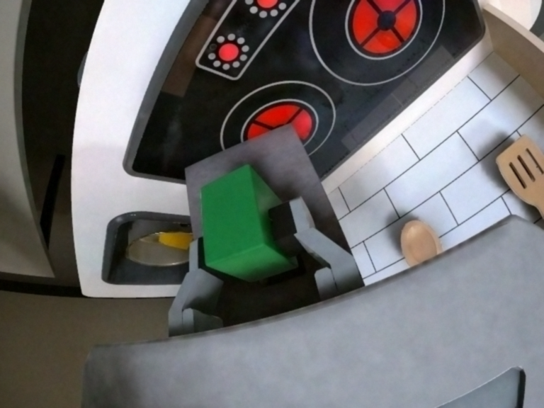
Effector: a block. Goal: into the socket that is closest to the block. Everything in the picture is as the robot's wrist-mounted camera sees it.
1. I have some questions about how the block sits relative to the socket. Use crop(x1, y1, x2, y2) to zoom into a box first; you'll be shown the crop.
crop(200, 200, 350, 350)
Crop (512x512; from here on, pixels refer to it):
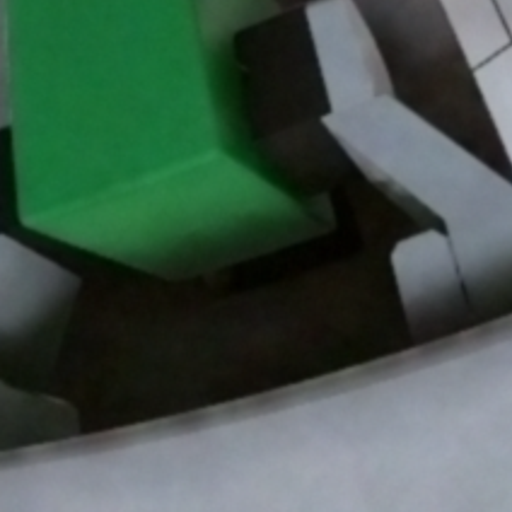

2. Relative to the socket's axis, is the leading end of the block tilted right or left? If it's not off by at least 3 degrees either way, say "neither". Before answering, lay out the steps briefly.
Leading end at (229, 140)
30 mm back along its center line: (123, 64)
If it were straight, that would be at (161, 67)
The difference has a component of 39.2 px left
At about 7.8 px/mm, that's 39.2 / 7.8 = 5.0 mm
Its tail end leans asin(5.0 / 30) = 10° that way, so its leading end points right
So: Right

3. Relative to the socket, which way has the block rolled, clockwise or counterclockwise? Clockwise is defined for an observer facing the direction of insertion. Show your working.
Across its leading end, its midline runs from (155, 168) to (309, 110)
Matched to the socket, that would run from (156, 172) to (307, 105)
So it's rolled about 3° clockwise
So: Clockwise

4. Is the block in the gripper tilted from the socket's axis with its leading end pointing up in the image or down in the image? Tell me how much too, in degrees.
Down, 2 degrees

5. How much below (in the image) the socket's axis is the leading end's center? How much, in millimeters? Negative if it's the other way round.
0.1

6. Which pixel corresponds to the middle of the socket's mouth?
(253, 169)

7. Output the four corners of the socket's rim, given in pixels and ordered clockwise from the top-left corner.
(154, 96), (293, 43), (366, 249), (210, 302)

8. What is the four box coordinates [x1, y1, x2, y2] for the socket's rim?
[154, 43, 366, 302]

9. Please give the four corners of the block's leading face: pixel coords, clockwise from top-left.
(138, 64), (280, 3), (340, 230), (175, 284)

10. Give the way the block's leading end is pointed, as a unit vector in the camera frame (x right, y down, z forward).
[0.41, 0.43, 0.80]

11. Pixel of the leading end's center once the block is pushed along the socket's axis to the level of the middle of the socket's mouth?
(258, 169)
